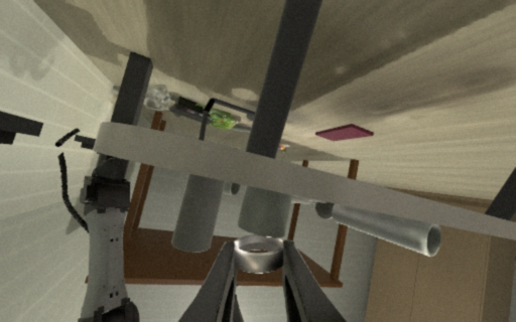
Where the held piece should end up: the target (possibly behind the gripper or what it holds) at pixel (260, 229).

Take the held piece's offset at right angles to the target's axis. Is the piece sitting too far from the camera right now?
No
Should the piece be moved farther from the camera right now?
Yes
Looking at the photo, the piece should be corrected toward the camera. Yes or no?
No
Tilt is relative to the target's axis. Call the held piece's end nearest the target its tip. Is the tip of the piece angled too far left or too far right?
Too far left
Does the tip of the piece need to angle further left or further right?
Further right
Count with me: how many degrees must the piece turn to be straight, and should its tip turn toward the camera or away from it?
4 degrees, away from the camera.
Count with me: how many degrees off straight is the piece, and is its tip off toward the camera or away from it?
4 degrees, toward the camera.
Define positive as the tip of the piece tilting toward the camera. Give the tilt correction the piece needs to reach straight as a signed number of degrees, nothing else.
-4
